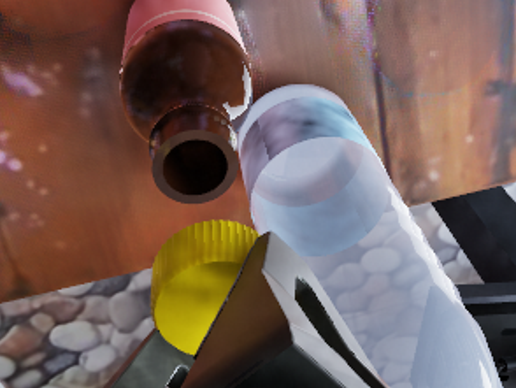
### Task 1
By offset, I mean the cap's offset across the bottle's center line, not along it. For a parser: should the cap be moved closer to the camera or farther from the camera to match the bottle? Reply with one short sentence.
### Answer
It should be moved closer to the camera.

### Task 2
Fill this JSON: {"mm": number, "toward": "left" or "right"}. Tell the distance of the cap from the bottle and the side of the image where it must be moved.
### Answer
{"mm": 2.2, "toward": "left"}

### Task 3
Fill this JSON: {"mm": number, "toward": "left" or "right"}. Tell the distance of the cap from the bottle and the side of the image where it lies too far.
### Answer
{"mm": 2.2, "toward": "right"}

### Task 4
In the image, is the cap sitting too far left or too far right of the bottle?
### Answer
Right
